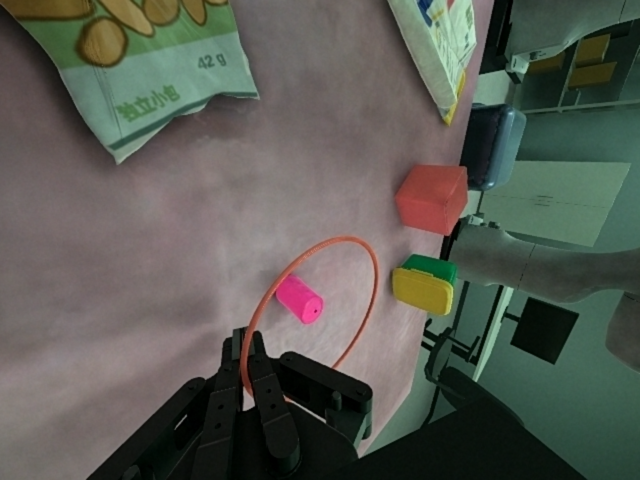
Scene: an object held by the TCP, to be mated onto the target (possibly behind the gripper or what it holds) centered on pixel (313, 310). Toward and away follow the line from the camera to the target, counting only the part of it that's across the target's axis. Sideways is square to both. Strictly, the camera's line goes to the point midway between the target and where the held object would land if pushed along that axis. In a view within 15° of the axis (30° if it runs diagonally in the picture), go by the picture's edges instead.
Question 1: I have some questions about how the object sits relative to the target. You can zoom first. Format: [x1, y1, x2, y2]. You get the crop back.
[230, 180, 480, 430]
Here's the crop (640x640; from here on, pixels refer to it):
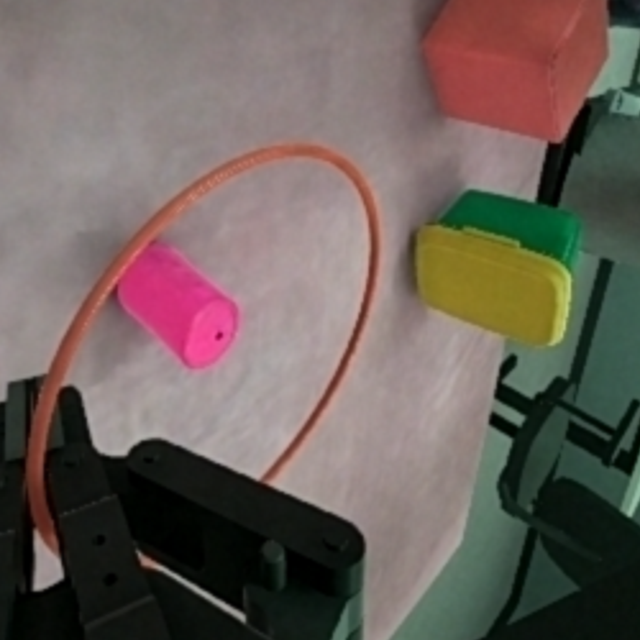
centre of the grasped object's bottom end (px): [240, 356]
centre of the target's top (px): [212, 334]
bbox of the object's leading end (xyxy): [25, 142, 373, 567]
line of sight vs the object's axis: 59°
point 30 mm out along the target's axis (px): [272, 380]
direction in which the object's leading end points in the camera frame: [-0.68, -0.31, 0.67]
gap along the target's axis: 20.2 mm
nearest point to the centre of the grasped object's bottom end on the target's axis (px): [251, 364]
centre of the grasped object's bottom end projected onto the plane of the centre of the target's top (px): [201, 326]
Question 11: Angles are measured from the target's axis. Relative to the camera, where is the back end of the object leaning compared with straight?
Away from the camera
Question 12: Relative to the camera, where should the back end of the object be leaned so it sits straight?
Toward the camera
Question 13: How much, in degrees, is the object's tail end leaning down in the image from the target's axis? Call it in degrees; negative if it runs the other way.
+1
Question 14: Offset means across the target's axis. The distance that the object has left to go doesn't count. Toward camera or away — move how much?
8.1 mm away from the camera.
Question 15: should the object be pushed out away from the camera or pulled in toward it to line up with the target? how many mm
pushed out away from the camera, 8.1 mm
